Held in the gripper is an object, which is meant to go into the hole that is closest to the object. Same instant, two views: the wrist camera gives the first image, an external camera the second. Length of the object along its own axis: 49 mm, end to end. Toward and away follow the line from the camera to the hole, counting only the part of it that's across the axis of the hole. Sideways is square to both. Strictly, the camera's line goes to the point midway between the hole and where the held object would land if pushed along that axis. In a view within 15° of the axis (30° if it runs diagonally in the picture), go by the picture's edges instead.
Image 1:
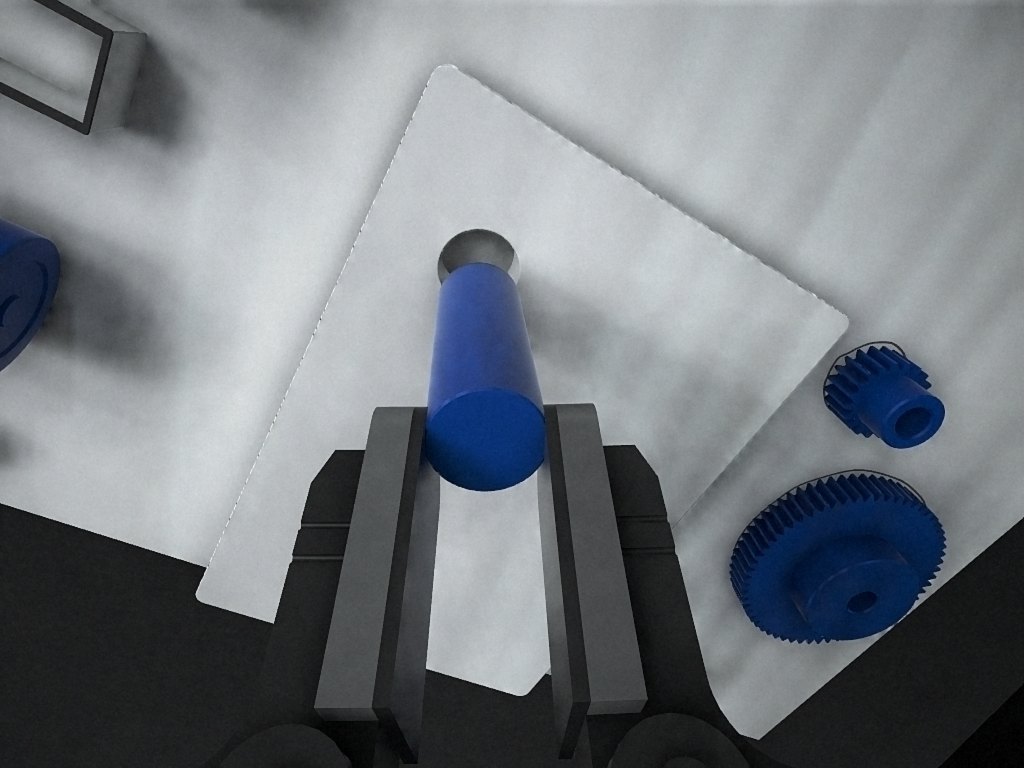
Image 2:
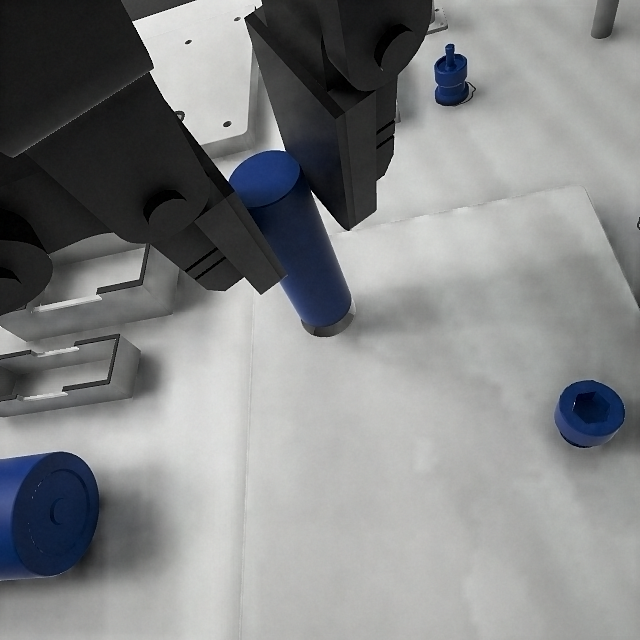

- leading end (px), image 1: [479, 300]
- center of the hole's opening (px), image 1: [478, 269]
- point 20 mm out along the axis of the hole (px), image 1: [481, 304]
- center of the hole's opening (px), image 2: [327, 312]
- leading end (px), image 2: [324, 303]
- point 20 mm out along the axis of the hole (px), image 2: [309, 275]
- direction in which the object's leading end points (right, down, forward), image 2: [0.26, 0.49, 0.83]
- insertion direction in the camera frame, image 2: [0.26, 0.50, 0.83]
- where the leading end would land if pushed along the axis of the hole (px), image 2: [332, 320]
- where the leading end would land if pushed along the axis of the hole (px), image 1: [477, 284]

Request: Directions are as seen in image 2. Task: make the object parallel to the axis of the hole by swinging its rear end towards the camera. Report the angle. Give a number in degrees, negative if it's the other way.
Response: -1

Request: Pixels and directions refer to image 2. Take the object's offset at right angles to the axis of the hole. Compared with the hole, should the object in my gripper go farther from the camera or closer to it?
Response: It should go farther from the camera.

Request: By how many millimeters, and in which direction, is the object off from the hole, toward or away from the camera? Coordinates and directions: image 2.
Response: 3 mm toward the camera
